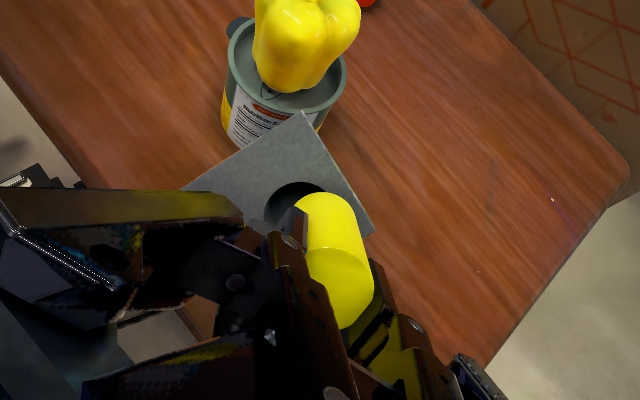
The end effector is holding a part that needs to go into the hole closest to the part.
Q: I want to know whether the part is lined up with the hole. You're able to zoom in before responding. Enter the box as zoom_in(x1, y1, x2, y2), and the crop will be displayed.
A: zoom_in(230, 140, 410, 320)
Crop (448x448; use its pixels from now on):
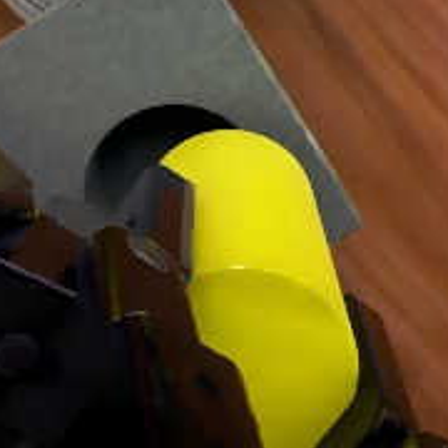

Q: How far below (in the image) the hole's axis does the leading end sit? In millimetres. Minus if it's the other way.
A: 2.3

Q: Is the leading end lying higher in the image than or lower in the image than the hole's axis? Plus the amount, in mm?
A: Lower, 2.3 mm

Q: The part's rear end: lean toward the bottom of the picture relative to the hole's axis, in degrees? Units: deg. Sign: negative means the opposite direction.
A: 5
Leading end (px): [228, 210]
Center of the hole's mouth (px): [175, 194]
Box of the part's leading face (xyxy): [142, 128, 313, 289]
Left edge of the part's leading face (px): [142, 211]
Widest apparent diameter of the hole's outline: 183 px
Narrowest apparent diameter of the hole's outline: 176 px
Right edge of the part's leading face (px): [314, 210]
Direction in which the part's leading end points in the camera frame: [-0.02, -0.30, 0.95]

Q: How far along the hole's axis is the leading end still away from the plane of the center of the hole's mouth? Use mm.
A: Hard to tell when looking along the axis: about 0 to 13 mm. A look from the side would settle it.
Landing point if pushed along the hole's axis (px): [227, 206]
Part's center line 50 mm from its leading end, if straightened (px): [241, 314]
